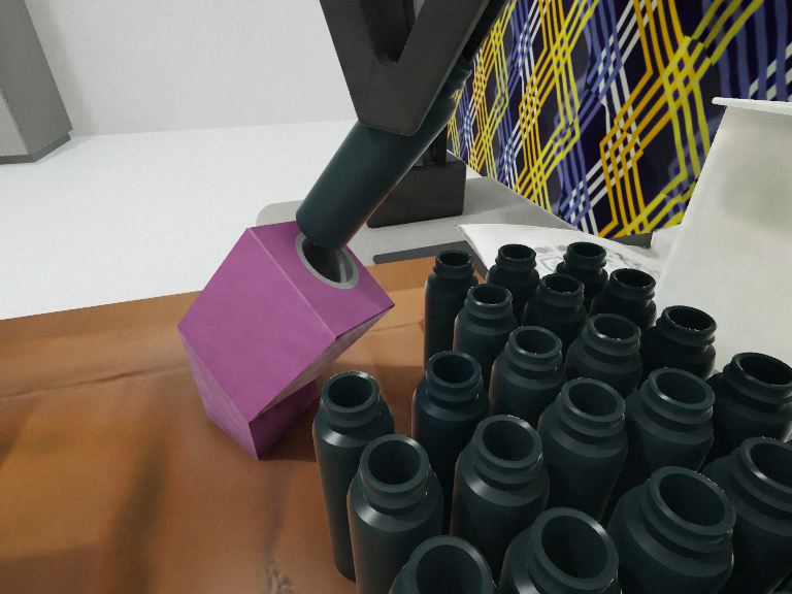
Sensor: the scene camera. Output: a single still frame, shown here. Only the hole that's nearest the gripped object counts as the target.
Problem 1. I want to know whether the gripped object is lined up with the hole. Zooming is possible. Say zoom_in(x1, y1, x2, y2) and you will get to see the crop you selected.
zoom_in(210, 60, 460, 310)
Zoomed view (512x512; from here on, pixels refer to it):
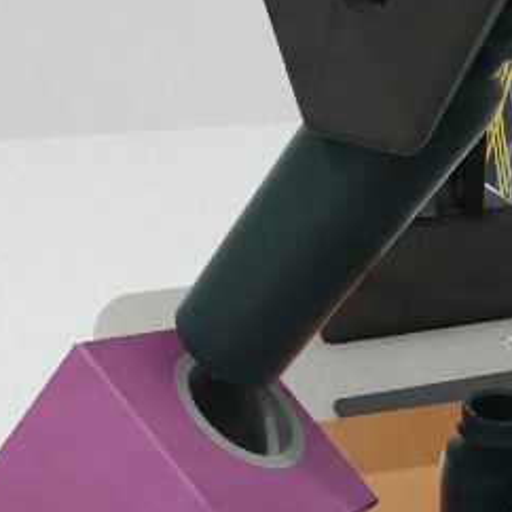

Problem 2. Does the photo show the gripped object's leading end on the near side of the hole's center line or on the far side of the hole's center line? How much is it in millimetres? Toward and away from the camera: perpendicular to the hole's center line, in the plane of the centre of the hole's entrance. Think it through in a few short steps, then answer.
Leading end at x=228, y=344, hole at x=242, y=407
Gap along the axis ≈ 5.0 mm
Pushed straight in, it lands at x=210, y=365
Its miss has a component of 11.5 px to the far side
Scale that way ≈ 3.35 px/mm
Offset = 11.5 / 3.35 = 3.4 mm
Final answer: Far side, 3.4 mm

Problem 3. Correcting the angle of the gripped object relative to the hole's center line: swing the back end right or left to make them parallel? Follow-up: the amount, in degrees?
Right, 2°

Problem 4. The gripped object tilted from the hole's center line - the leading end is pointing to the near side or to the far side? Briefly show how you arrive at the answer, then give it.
If it were straight, the gripped object would be seen about 60° from end-on
It's seen about 53° from end-on
Its back end leans 60 - 53 = 7° to the near side, so its leading end points to the far side
Final answer: Far side

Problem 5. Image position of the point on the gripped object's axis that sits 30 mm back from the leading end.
x=333, y=203

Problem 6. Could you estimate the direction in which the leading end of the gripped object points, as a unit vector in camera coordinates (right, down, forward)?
[-0.58, 0.54, 0.61]

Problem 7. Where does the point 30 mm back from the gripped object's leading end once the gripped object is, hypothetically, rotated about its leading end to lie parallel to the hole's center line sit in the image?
x=348, y=200
